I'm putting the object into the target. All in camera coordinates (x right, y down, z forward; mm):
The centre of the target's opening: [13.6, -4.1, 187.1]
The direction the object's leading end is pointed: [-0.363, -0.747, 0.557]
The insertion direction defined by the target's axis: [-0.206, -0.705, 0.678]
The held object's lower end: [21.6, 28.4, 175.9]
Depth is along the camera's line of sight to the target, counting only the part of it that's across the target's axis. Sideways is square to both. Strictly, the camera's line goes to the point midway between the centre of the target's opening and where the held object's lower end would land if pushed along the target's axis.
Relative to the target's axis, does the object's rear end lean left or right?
right
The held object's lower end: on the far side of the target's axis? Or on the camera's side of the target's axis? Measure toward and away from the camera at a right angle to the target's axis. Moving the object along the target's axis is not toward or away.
far side
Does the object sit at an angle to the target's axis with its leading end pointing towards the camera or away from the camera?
towards
